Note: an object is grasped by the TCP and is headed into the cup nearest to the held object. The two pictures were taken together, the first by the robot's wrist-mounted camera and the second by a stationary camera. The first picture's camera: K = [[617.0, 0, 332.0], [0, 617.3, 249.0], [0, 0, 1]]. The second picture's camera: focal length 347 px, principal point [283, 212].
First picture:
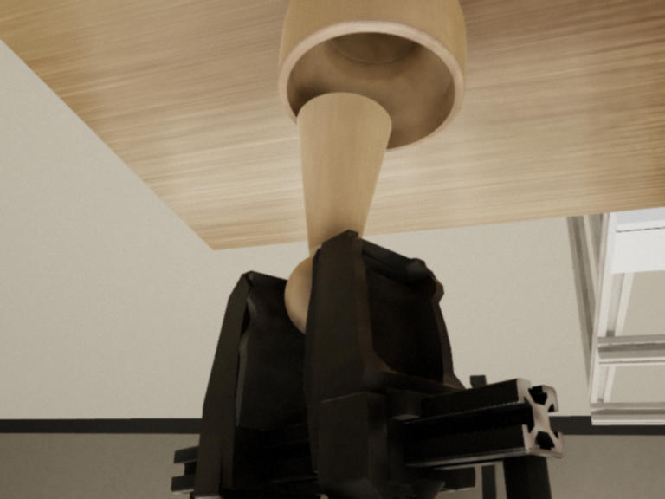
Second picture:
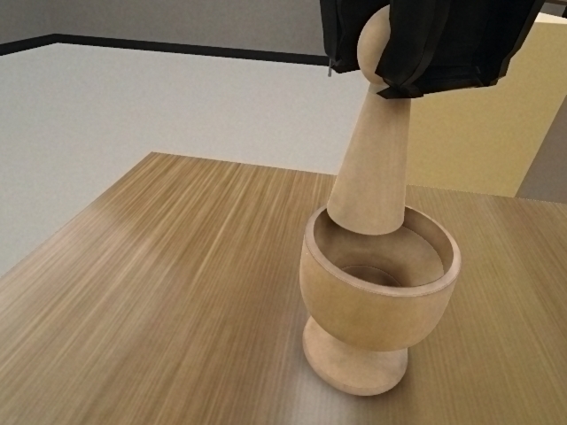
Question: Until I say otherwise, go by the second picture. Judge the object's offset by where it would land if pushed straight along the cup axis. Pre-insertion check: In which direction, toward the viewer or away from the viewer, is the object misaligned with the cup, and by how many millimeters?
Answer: Away from the viewer, 7.5 mm
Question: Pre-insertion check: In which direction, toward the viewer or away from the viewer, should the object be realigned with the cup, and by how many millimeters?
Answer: Toward the viewer, 7.5 mm
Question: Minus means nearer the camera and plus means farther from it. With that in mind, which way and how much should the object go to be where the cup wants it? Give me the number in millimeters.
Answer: -7.5 mm
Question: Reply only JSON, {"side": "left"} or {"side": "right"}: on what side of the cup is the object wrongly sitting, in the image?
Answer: {"side": "left"}
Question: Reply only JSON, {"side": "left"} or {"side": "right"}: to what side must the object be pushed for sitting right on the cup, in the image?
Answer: {"side": "right"}
